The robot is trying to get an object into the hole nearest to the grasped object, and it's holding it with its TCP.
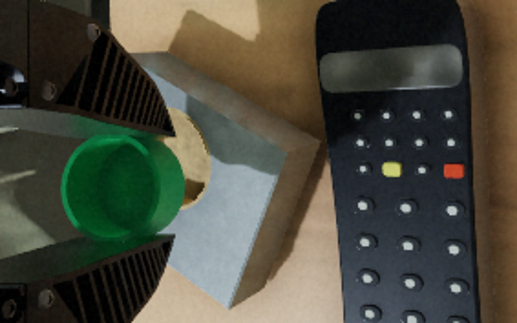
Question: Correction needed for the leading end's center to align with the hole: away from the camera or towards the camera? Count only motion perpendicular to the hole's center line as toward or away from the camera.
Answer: Away
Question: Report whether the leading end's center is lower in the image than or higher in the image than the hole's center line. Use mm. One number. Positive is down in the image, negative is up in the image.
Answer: 6
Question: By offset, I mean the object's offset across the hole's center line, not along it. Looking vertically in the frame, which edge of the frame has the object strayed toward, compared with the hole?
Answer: The bottom edge
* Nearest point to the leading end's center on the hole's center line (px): x=120, y=171
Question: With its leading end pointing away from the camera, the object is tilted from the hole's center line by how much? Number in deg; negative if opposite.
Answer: 17
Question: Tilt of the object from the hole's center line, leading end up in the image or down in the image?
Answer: Down
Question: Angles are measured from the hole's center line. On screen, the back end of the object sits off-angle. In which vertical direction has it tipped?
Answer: Up
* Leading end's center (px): x=140, y=186
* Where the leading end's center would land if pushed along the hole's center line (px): x=188, y=172
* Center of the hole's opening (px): x=169, y=159
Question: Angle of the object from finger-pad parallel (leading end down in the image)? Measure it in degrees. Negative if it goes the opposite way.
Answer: 0
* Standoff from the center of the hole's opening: 21 mm
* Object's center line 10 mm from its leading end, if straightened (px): x=113, y=193
